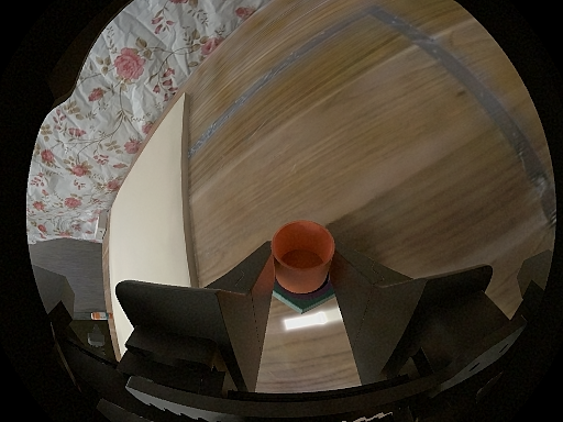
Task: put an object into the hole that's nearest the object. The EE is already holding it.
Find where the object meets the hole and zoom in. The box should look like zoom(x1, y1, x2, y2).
zoom(240, 210, 380, 350)
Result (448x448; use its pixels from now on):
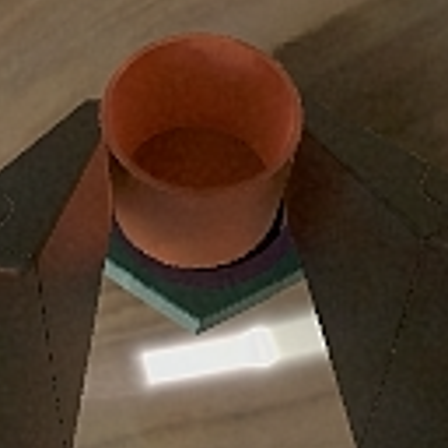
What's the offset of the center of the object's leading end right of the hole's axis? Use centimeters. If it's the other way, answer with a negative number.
-0.21
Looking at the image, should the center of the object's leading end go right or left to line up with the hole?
Right
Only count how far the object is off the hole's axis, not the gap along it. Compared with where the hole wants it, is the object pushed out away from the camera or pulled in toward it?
Pulled in
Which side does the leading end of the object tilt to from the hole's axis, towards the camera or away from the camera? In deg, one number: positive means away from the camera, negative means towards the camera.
-11
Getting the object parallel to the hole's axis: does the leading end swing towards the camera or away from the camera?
Away
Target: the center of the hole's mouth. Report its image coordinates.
(207, 184)
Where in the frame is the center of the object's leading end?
(194, 194)
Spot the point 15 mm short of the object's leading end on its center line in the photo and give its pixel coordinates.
(198, 146)
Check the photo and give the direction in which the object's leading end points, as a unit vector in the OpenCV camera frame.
[0.03, 0.70, 0.71]
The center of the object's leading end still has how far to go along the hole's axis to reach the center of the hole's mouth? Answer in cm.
0.71 cm
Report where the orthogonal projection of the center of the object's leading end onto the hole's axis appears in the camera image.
(209, 171)
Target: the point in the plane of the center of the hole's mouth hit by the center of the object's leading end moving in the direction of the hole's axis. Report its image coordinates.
(194, 206)
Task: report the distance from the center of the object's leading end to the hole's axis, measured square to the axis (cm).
0.48
